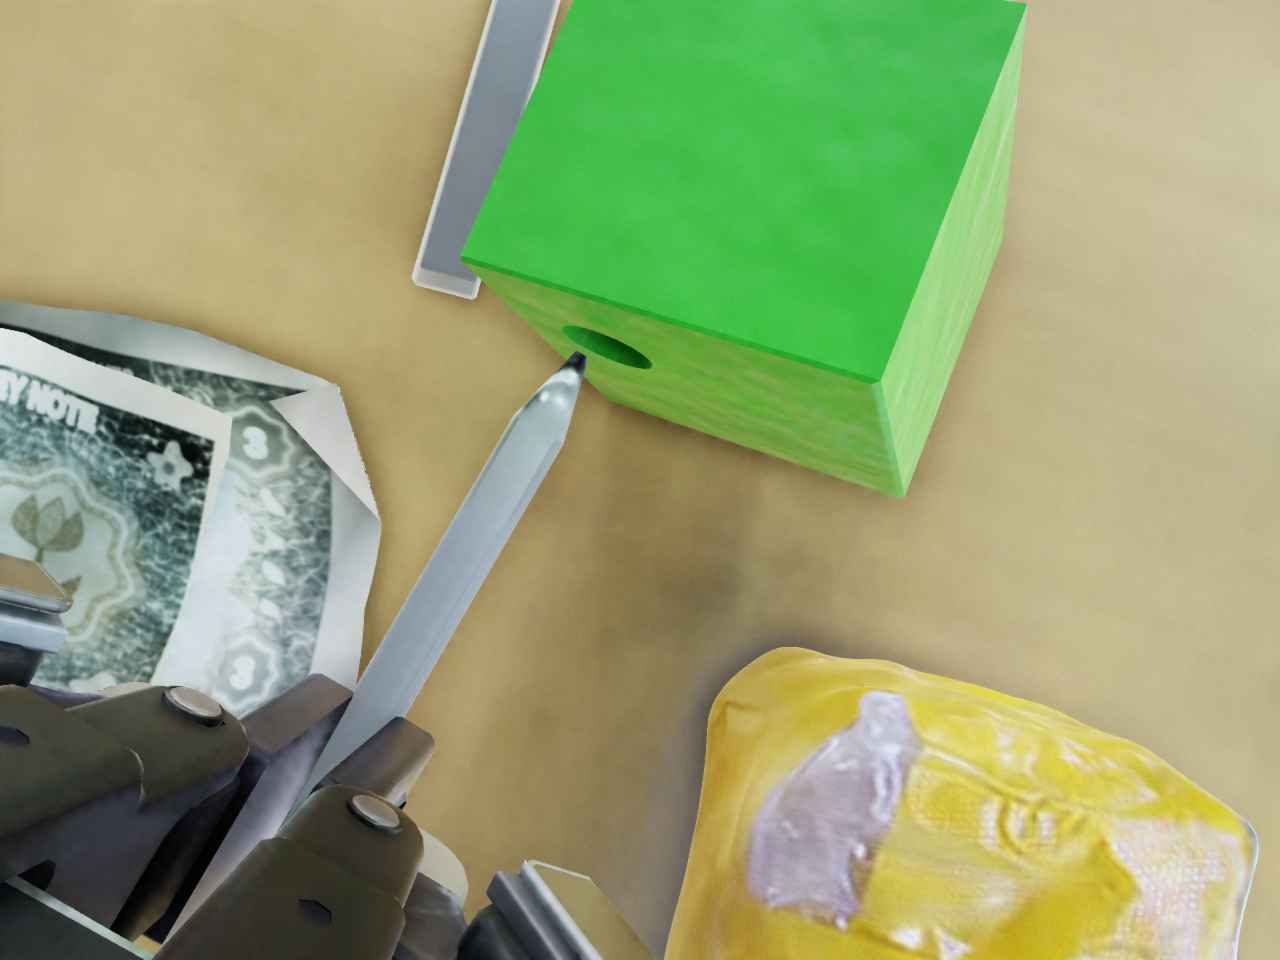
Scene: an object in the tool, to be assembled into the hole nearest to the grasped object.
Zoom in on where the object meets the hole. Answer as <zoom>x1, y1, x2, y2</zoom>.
<zoom>350, 230, 710, 590</zoom>
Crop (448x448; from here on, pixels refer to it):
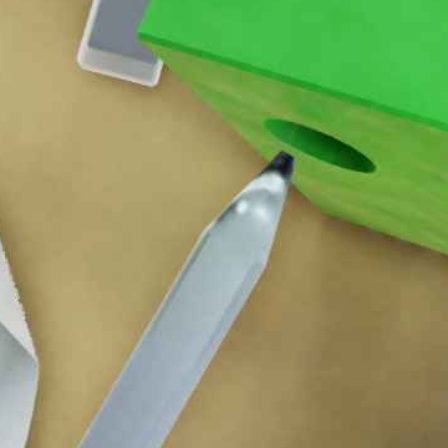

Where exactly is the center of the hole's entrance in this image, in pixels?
(319, 146)

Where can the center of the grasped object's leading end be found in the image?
(288, 155)

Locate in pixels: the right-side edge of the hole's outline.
(376, 170)

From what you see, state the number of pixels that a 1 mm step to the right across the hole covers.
8.9

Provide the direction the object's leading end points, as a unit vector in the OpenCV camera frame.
[0.49, -0.87, 0.03]

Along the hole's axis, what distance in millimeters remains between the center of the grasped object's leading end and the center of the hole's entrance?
3 mm

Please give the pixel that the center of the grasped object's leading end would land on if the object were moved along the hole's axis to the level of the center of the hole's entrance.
(298, 132)

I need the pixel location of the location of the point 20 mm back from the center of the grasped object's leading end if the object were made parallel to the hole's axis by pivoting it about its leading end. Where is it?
(217, 321)

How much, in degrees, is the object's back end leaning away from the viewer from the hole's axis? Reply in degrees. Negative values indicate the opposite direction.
5

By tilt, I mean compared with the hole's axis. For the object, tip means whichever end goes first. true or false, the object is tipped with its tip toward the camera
true

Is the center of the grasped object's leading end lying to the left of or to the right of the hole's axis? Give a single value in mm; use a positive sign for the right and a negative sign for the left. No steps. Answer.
-3

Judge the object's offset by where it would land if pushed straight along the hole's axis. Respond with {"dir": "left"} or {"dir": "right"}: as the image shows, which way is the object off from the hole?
{"dir": "left"}

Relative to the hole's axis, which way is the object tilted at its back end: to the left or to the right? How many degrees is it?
7° left

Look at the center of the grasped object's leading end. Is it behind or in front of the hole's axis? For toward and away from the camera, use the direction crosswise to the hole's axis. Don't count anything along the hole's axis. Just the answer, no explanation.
In front

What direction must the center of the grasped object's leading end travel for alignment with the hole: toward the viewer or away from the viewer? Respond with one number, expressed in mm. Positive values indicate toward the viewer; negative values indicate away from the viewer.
-2

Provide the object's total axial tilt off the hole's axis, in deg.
8
